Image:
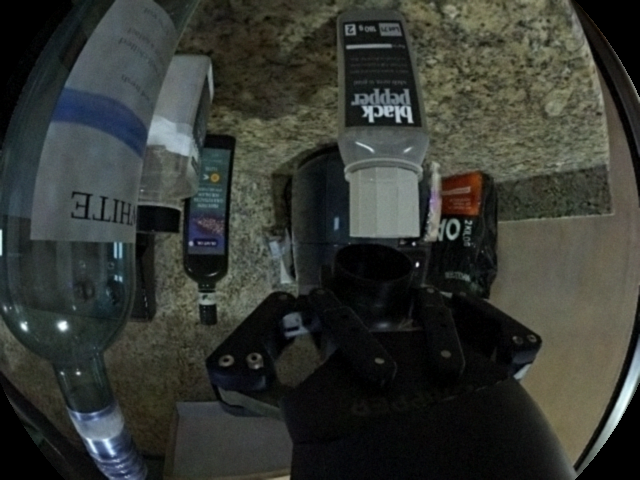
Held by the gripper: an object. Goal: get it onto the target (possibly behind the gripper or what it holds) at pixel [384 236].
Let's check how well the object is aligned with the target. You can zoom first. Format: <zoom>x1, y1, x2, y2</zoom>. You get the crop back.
<zoom>260, 190, 430, 360</zoom>
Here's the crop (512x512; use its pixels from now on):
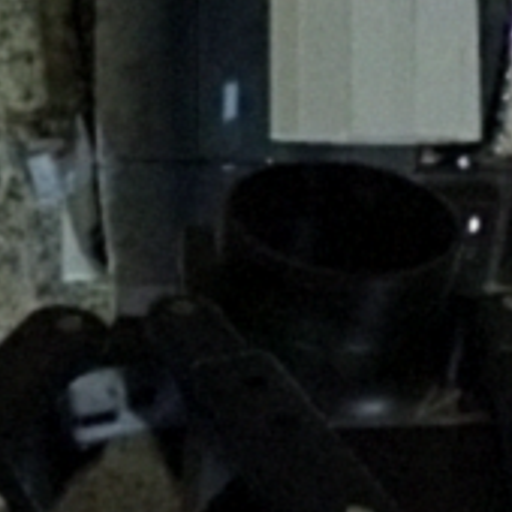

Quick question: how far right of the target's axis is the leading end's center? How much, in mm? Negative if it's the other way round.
-5.2

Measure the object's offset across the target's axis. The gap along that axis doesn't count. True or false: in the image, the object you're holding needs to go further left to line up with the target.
False

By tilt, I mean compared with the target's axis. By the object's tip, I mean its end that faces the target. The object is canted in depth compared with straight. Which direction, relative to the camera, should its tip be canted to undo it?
Away from the camera

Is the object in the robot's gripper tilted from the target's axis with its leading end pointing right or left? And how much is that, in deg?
Right, 7°

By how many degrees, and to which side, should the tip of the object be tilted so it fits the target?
7° to the left

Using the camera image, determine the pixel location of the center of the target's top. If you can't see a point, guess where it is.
[373, 139]

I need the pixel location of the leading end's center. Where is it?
[345, 209]

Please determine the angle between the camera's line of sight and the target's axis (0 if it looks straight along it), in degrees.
87°

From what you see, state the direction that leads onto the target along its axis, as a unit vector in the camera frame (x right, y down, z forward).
[0.02, -1.00, 0.03]

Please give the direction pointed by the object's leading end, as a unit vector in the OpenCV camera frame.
[0.03, -0.91, -0.41]

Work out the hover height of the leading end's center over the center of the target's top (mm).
13.4 mm

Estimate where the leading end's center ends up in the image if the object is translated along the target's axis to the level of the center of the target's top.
[346, 137]

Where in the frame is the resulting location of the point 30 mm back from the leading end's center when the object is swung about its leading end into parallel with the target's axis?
[339, 365]

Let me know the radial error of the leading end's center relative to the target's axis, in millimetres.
8.2 mm
